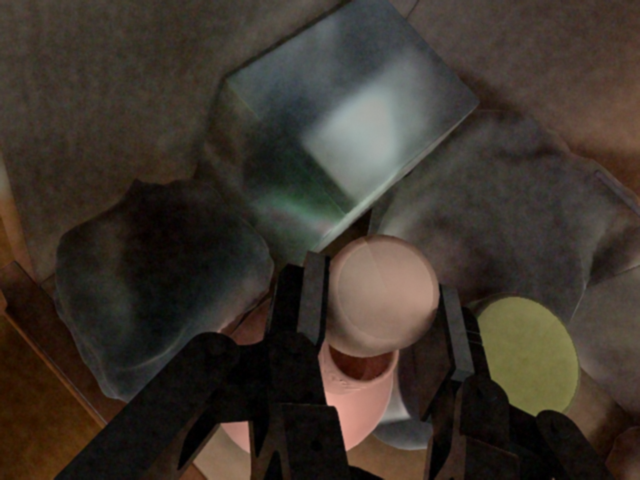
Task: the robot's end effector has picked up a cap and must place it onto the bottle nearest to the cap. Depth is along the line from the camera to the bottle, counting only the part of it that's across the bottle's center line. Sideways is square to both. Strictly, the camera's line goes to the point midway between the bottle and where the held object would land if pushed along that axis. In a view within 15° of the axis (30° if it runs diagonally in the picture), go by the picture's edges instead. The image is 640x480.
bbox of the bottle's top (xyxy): [323, 305, 399, 386]
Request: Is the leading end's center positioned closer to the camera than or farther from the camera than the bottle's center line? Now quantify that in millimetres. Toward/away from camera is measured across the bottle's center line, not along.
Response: closer, 6.5 mm
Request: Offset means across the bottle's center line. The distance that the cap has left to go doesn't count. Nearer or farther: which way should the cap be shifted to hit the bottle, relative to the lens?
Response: Farther
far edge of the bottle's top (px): [393, 325]
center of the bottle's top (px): [361, 344]
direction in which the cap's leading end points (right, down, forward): [-0.18, 0.24, 0.95]
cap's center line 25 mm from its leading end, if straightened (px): [394, 282]
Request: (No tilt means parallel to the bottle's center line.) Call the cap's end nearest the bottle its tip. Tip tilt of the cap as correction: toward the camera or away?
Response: As correction, the tip should be tilted 10° toward the camera.
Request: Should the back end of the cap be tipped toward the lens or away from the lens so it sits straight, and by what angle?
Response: Away from the lens, 10°
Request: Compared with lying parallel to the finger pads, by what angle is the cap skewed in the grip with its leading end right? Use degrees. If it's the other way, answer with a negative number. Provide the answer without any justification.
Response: 0
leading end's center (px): [361, 304]
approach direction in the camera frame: [-0.31, 0.34, 0.89]
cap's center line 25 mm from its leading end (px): [383, 291]
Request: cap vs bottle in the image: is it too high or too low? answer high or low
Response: high
